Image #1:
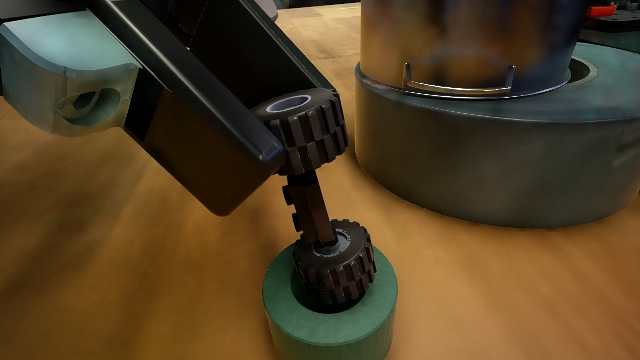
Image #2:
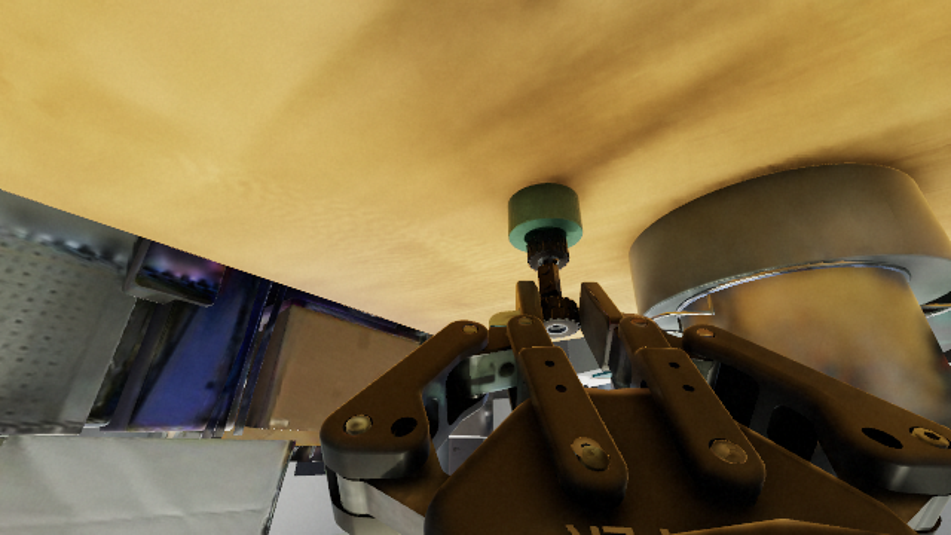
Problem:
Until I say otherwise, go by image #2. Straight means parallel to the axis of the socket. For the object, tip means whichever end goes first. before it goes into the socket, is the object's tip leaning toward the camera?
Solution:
no
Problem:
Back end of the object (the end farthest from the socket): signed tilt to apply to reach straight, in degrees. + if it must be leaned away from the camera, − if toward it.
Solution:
11°
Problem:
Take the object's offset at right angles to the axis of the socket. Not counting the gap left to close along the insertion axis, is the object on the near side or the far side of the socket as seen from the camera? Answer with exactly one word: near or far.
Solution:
far
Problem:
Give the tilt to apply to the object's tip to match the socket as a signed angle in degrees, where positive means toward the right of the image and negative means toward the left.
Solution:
+2°
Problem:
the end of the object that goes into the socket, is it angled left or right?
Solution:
left
